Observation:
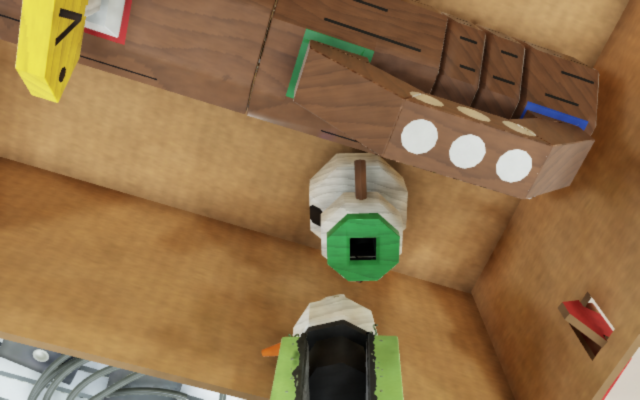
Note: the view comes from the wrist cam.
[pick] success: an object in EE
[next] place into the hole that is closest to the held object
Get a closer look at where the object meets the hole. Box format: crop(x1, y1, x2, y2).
crop(220, 160, 430, 370)
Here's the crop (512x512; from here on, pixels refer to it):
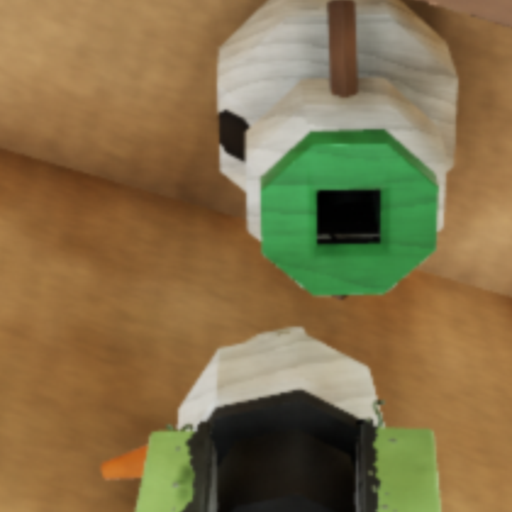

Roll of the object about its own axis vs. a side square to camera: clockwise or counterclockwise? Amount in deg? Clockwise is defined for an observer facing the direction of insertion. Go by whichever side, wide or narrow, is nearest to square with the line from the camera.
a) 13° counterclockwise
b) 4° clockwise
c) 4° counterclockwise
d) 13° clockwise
a

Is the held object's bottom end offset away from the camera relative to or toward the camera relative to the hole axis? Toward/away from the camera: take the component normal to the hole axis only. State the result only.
Away

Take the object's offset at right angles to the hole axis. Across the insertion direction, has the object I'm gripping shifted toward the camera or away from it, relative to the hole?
It has shifted away from the camera.

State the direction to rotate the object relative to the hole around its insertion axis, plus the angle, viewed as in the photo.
clockwise, 13°

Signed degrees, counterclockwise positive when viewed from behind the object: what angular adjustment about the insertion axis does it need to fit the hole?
-13

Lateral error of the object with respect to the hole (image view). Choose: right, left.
Left

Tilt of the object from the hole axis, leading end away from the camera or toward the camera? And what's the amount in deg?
Away, 4°

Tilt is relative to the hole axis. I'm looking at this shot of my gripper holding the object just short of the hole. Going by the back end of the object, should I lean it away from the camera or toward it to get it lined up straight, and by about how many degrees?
Away from the camera, 4°

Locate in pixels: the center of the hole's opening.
[349, 222]

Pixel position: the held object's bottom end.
[281, 346]

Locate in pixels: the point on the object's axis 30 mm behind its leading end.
[284, 486]

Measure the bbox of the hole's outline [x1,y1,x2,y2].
[312, 189, 386, 253]

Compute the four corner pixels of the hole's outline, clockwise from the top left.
[312, 191], [386, 189], [385, 252], [312, 253]

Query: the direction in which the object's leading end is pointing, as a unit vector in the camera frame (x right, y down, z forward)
[0.01, -0.38, 0.93]

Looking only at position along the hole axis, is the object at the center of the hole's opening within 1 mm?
No

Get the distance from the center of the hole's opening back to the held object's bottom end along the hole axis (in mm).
15.0 mm

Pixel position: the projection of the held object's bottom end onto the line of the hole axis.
[356, 280]

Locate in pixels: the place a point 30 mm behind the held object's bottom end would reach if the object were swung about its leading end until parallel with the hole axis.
[287, 500]

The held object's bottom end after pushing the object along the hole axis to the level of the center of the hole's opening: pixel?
[279, 285]
